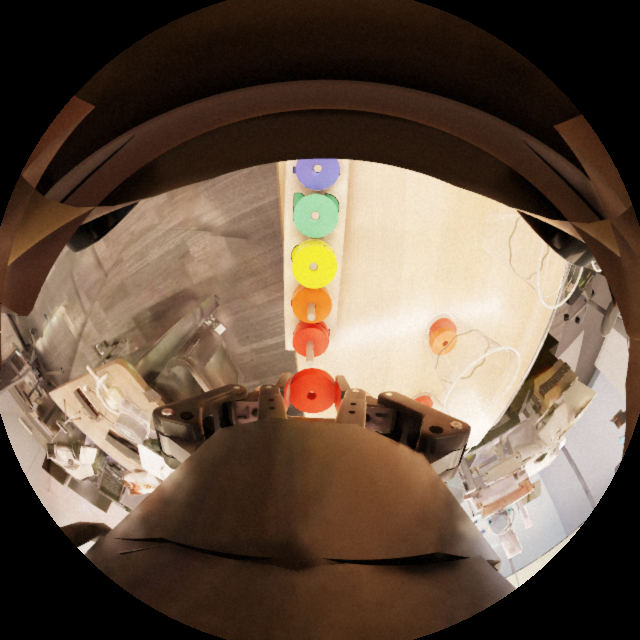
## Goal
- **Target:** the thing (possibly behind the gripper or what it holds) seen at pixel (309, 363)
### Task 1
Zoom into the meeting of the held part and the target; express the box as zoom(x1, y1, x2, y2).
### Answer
zoom(270, 330, 370, 430)
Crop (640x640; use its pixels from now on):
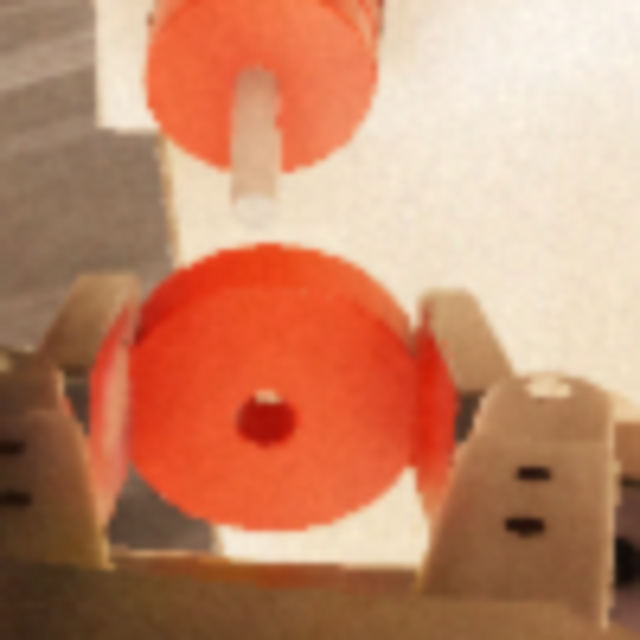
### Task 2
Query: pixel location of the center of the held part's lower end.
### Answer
(272, 369)
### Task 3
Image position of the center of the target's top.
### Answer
(254, 213)
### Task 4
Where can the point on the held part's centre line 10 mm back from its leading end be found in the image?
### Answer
(271, 416)
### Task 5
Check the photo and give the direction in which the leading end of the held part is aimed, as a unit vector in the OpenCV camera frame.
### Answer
[-0.01, -0.29, 0.96]
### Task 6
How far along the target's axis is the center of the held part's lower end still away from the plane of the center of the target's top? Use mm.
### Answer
31.0 mm
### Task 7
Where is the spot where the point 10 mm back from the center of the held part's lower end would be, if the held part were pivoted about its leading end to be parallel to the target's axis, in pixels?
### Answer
(273, 429)
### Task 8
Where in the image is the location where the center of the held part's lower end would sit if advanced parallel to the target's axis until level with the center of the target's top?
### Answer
(270, 211)
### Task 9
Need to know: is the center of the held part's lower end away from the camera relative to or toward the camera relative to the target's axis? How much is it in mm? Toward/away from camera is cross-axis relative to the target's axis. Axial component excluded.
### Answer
Toward, 0.5 mm
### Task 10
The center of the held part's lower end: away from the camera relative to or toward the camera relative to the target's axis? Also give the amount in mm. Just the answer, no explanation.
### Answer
Toward, 0.5 mm
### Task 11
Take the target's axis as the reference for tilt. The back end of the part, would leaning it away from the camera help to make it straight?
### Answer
Yes
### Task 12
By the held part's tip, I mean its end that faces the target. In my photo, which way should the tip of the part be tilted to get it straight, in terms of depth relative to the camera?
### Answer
Toward the camera
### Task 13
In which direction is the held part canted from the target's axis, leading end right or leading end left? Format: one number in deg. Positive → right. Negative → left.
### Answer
1
